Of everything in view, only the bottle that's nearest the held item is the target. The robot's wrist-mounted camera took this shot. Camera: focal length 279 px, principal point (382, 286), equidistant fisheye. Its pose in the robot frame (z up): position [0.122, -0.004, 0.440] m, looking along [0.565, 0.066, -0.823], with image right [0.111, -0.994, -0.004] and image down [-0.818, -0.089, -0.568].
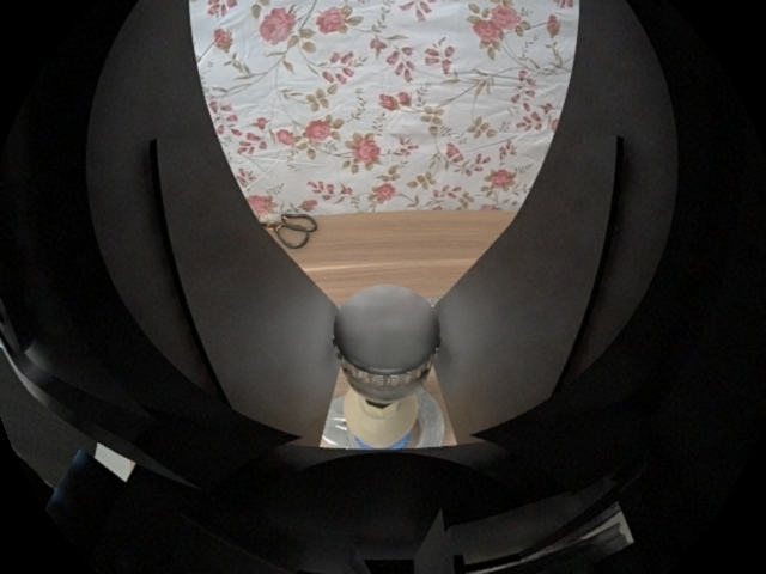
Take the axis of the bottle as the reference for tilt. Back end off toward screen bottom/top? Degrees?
Toward screen top, 4.8°
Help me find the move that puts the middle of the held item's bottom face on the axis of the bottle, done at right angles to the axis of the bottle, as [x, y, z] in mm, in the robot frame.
[6.9, 3.8, 0.0]
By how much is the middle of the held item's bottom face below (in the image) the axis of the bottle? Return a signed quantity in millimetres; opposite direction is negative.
7.3
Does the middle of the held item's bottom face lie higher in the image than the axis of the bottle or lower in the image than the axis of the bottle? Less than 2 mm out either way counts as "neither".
lower
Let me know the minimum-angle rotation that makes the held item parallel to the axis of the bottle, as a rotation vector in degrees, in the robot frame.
[1, -5, 0]
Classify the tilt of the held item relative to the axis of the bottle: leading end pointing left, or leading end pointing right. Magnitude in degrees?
right, 0.3°
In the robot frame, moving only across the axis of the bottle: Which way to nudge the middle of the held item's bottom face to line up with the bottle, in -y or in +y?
+y
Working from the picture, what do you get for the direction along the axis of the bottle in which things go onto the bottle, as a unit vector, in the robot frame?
[0.00, 0.00, -1.00]
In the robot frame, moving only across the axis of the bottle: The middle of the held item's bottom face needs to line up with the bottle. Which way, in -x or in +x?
+x
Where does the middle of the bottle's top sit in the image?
(380, 390)
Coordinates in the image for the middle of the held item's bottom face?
(386, 363)
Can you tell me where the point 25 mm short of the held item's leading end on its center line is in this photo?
(386, 330)
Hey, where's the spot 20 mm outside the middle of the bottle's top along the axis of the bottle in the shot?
(380, 382)
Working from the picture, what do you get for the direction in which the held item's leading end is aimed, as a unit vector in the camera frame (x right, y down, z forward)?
[0.01, 0.64, 0.77]
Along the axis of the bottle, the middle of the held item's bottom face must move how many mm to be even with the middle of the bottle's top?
Can't tell exactly from nearly end-on: probably 63 to 82 mm. A look from the side would help.
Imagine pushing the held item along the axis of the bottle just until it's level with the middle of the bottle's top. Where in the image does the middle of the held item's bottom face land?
(385, 401)
